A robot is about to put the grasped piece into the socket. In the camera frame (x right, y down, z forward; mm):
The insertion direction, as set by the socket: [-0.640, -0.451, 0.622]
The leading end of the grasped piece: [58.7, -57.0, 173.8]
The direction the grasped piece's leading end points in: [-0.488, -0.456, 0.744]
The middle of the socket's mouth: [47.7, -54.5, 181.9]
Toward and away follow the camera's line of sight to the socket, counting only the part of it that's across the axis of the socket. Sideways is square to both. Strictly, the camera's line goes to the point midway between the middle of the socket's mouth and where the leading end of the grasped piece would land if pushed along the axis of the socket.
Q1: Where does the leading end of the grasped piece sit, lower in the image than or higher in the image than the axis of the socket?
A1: Higher
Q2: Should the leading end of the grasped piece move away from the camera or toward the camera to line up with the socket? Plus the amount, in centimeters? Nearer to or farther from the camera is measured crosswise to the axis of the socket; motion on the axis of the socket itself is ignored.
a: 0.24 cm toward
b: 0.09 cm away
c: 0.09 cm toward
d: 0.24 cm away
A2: a
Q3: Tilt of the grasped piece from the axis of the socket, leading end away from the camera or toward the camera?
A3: Away
